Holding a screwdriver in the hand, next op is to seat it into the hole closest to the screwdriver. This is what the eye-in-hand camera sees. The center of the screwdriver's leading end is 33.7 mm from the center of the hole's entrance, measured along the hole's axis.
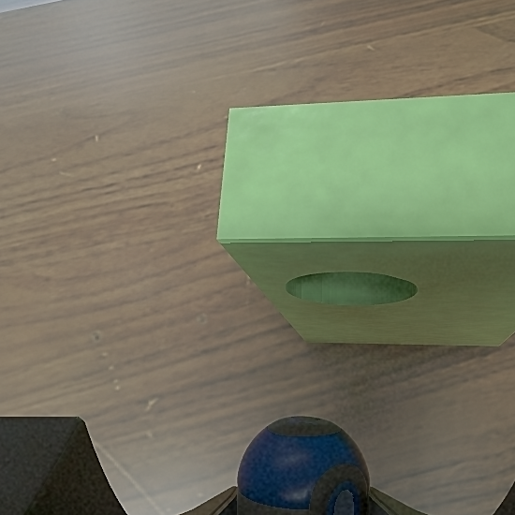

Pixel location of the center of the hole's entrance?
(350, 290)

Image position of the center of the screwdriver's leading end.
(304, 419)

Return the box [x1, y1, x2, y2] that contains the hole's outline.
[285, 271, 417, 305]

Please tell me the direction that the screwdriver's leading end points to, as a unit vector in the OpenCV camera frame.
[0.03, -1.00, 0.09]

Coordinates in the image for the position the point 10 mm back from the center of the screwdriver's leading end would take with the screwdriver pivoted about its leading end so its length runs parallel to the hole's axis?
(303, 461)

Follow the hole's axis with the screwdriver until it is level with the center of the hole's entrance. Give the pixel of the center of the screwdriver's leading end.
(309, 292)

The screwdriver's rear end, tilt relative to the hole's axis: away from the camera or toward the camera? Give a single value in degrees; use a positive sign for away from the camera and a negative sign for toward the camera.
14

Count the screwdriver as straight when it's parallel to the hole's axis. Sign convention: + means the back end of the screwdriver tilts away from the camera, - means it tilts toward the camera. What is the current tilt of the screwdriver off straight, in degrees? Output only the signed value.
+14

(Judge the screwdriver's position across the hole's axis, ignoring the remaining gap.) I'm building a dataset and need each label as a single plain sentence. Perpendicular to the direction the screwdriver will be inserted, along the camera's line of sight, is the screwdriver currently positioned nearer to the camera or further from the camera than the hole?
It is positioned further from the camera.
